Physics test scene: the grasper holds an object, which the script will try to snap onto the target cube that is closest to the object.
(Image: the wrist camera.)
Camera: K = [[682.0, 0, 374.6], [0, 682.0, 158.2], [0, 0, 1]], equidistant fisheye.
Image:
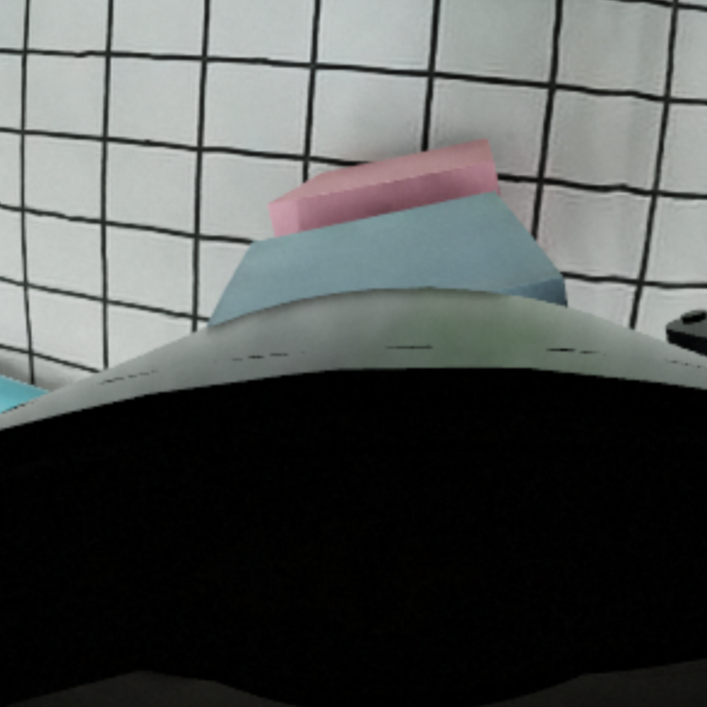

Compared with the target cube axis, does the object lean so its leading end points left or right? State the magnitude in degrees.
left, 9°

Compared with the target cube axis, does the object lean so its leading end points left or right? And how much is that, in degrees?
left, 9°

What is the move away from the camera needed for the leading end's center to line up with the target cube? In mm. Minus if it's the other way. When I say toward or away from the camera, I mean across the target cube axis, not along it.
-6.9

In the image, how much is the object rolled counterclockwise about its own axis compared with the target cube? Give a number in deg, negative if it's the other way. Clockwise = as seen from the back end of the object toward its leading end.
0

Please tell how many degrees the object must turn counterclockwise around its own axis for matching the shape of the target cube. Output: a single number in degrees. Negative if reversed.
0

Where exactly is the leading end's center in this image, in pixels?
[397, 329]

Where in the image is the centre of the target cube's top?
[400, 292]

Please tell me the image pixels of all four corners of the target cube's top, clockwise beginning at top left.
[265, 204], [494, 159], [533, 375], [317, 406]

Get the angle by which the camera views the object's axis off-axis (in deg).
25°

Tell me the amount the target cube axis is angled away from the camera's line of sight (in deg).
19°

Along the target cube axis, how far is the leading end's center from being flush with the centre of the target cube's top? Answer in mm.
12.8 mm

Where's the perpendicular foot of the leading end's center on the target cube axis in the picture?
[395, 306]

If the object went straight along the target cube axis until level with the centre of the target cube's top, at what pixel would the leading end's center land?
[401, 315]
